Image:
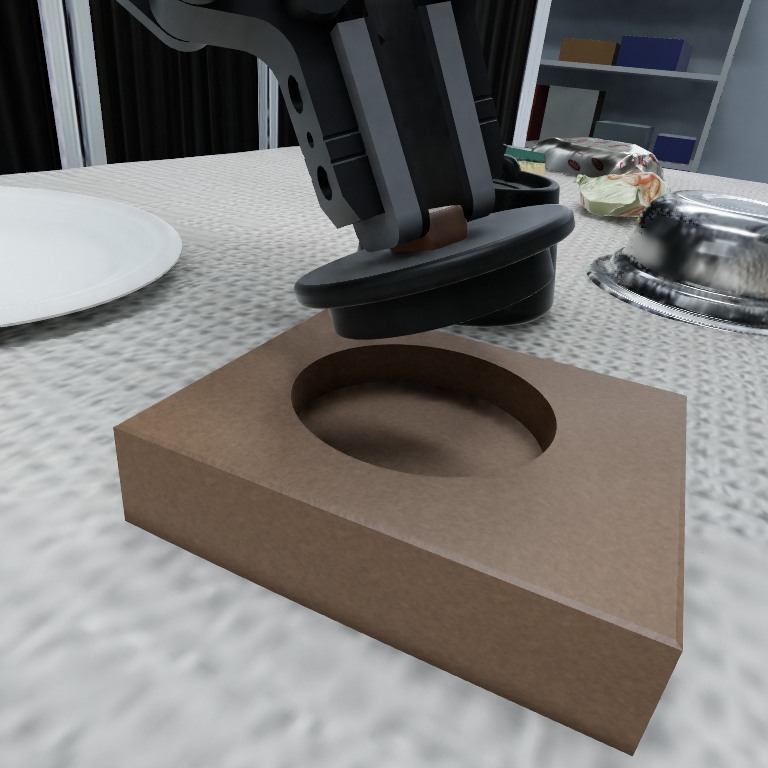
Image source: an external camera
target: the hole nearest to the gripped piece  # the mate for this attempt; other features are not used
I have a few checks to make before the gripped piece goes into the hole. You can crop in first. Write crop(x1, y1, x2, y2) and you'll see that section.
crop(220, 110, 650, 540)
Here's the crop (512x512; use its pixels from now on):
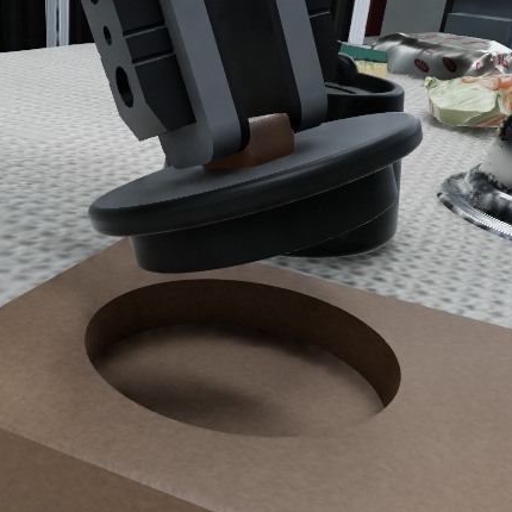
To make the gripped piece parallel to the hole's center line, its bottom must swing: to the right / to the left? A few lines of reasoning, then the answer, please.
Bottom at (263, 226)
10 mm back along its center line: (250, 172)
If it were straight, that would be at (271, 172)
The difference has a component of 21.5 px to the left
At about 5.66 px/mm, that's 21.5 / 5.66 = 3.8 mm
Its top leans asin(3.8 / 10) = 22° that way, so its bottom points to the right
So: Left
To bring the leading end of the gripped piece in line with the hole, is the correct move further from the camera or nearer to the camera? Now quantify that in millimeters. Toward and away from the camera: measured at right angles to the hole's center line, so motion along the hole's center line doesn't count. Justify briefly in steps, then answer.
Bottom at (263, 226), hole at (242, 343)
Gap along the axis ≈ 23.1 mm
Pushed straight in, it lands at (247, 337)
Its miss has a component of 6.5 px further from the camera
Scale that way ≈ 2.39 px/mm
Offset = 6.5 / 2.39 = 2.7 mm
So: Nearer, 2.7 mm
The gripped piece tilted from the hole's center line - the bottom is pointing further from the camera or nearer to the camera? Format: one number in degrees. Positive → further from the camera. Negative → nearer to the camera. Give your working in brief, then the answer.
If it were straight, the gripped piece would be seen about 71° from end-on
It's seen about 78° from end-on
Its top leans 78 - 71 = 7° further from the camera, so its bottom points nearer to the camera
So: -7
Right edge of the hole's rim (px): (399, 366)
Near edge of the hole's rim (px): (228, 433)
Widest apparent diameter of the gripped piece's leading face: 268 px
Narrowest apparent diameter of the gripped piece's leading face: 56 px
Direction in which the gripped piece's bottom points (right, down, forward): [0.27, 0.91, 0.31]
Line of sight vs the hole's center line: 62°
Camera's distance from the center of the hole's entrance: 14.0 cm
